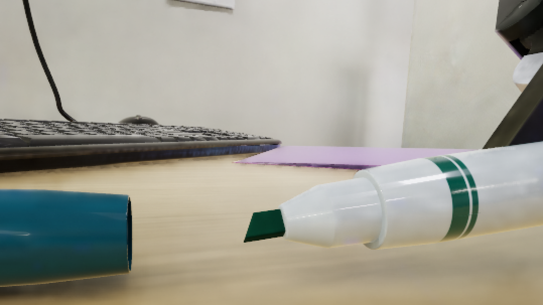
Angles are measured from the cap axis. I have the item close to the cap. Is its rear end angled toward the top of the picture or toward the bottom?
Top
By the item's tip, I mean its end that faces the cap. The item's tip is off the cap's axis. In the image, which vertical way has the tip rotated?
Down
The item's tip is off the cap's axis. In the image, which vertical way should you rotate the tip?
Up
